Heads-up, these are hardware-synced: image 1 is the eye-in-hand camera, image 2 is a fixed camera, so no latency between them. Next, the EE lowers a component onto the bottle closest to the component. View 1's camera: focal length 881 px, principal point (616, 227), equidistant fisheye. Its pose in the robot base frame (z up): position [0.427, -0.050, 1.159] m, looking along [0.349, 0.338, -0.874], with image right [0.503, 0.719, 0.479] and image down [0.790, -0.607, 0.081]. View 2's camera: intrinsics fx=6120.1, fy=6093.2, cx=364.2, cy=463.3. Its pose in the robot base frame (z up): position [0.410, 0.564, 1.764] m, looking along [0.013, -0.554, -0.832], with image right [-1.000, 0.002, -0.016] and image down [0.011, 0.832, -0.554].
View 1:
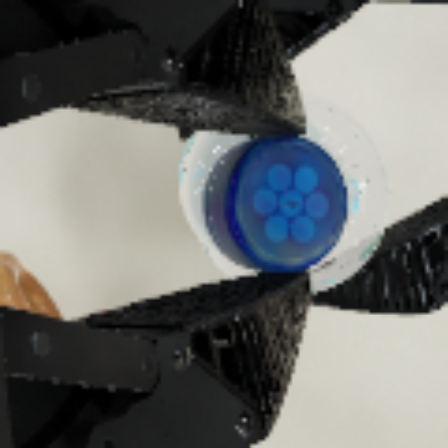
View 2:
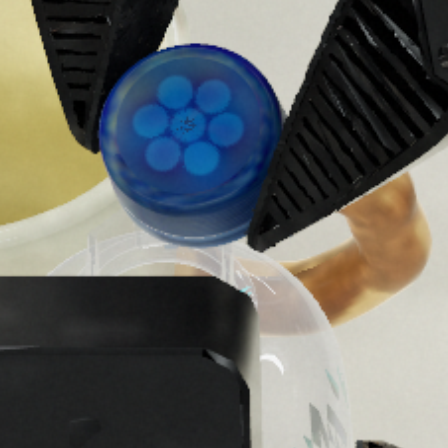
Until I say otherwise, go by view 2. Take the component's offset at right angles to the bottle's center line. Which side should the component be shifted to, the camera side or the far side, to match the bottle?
The camera side, 10 mm.
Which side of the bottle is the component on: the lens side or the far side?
the far side
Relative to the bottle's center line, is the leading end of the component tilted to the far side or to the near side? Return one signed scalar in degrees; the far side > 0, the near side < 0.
14.8
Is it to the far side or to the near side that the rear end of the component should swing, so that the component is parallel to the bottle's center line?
Far side
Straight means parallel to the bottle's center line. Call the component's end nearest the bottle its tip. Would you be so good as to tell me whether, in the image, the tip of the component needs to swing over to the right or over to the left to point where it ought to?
It needs to swing 7.8° over to the left.
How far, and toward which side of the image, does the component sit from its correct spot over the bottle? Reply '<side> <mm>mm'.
right 9mm
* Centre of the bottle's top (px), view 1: (309, 201)
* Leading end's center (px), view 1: (263, 204)
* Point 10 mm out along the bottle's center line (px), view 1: (315, 204)
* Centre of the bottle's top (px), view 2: (158, 258)
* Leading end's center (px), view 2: (204, 161)
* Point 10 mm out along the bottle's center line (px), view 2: (155, 223)
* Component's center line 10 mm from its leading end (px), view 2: (194, 139)
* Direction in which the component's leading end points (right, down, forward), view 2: [0.13, 0.31, 0.94]
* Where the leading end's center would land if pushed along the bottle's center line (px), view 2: (207, 207)
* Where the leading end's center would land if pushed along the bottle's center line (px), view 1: (258, 201)
